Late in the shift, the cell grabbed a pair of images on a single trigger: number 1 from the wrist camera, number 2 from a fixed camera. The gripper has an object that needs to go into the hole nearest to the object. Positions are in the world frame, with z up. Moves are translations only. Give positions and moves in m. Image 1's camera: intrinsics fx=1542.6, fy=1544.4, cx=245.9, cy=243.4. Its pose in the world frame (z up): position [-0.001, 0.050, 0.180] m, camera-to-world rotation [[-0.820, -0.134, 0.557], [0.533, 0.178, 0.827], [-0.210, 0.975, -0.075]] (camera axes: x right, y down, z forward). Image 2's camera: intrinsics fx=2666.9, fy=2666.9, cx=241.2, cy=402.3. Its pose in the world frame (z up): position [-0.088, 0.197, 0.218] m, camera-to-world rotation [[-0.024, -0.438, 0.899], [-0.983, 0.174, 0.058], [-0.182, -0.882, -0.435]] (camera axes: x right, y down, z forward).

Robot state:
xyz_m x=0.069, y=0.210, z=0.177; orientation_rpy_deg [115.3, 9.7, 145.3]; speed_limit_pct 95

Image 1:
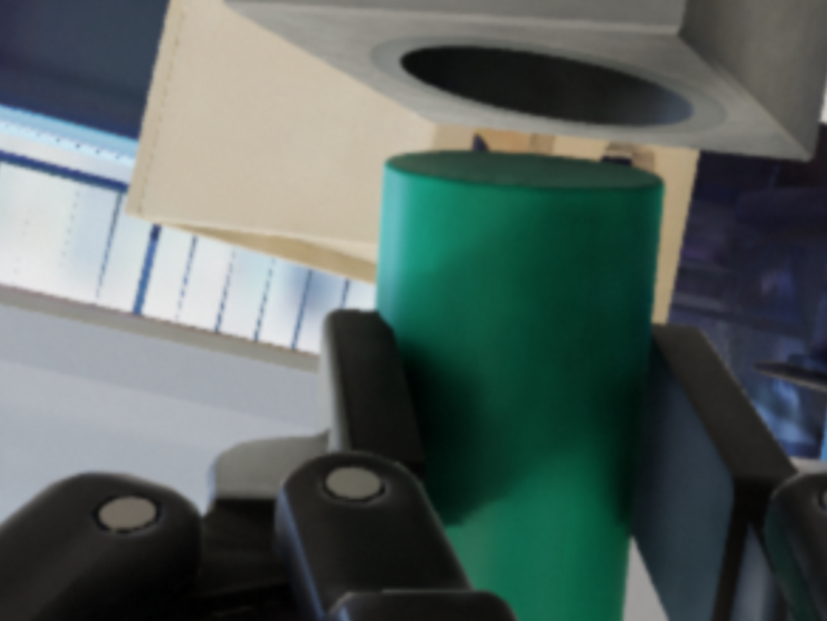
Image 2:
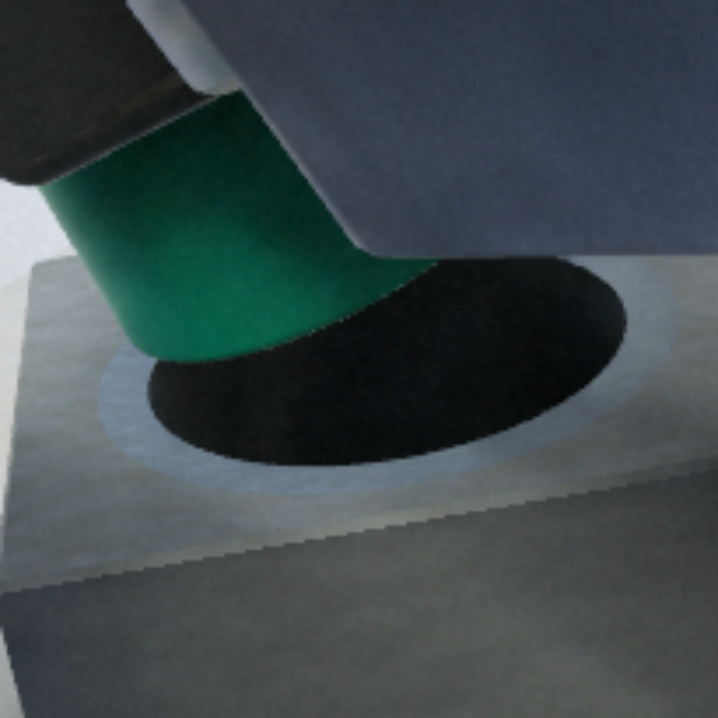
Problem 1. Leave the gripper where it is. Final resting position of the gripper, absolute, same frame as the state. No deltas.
x=0.069, y=0.210, z=0.177
